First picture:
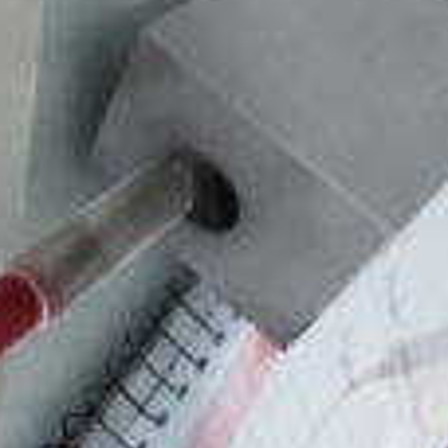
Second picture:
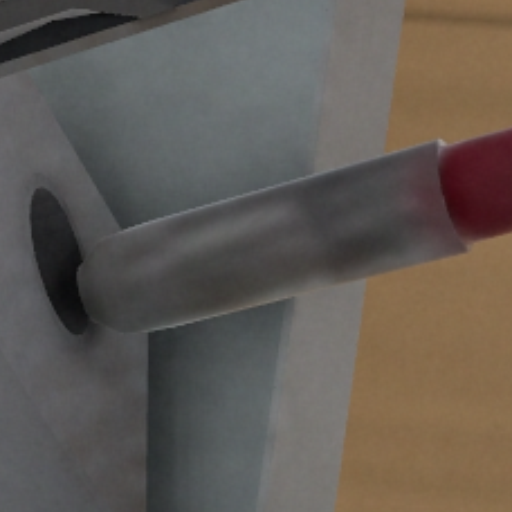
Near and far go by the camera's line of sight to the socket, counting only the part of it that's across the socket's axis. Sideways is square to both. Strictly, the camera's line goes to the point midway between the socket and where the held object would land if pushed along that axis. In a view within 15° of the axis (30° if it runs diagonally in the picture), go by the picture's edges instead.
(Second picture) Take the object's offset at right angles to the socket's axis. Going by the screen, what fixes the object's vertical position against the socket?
Bring it higher
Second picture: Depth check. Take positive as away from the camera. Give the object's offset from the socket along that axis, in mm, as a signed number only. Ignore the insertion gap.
+2.4
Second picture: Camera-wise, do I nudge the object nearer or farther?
nearer
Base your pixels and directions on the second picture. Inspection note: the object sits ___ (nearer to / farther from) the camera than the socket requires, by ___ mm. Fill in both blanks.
Farther from, 2.4 mm
